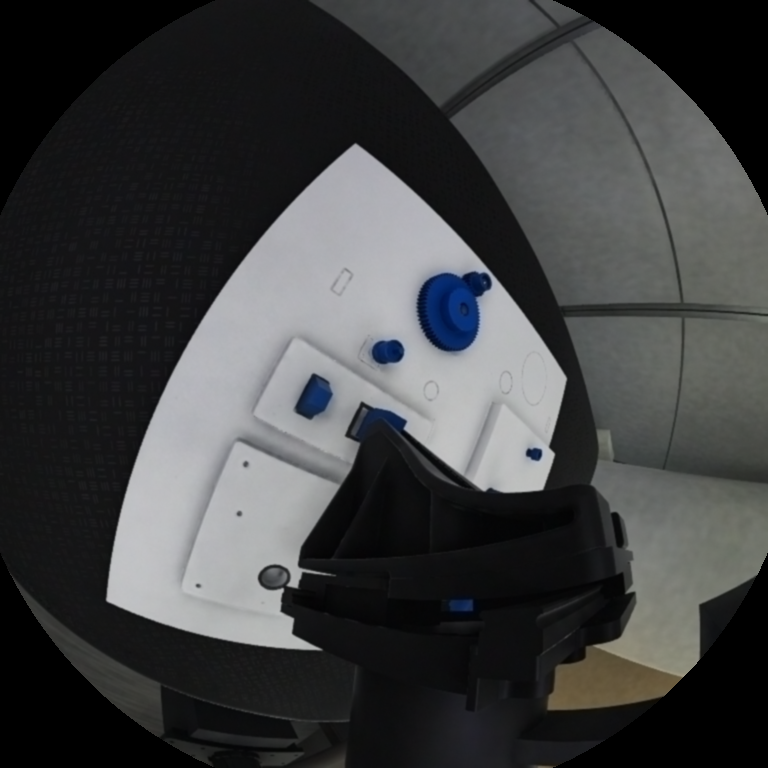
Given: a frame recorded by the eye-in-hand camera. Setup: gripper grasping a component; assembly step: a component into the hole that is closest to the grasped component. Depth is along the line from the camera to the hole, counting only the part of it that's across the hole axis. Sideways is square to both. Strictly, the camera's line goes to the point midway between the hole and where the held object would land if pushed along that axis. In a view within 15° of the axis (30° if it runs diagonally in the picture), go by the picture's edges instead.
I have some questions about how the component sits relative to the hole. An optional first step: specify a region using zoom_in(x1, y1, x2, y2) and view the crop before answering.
zoom_in(300, 370, 400, 470)
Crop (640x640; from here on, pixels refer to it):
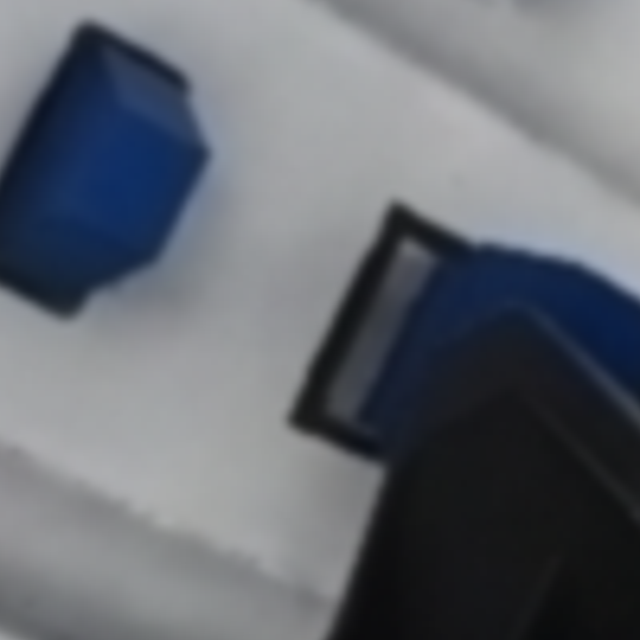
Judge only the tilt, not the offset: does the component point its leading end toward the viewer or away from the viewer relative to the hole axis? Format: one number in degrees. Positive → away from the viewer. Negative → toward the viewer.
2
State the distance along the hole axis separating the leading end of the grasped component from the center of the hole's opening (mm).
9.4
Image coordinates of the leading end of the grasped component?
[427, 360]
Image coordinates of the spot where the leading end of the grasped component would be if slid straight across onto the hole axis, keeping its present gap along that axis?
[450, 358]
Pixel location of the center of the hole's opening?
[402, 343]
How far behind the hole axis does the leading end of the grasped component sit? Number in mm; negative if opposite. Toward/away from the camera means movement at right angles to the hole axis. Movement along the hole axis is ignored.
-2.2
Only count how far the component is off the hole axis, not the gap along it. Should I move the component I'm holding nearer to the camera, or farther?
I should move it farther.
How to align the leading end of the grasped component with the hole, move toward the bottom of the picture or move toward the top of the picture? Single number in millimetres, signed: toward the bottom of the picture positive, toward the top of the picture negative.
-0.8
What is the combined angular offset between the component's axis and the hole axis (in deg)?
2
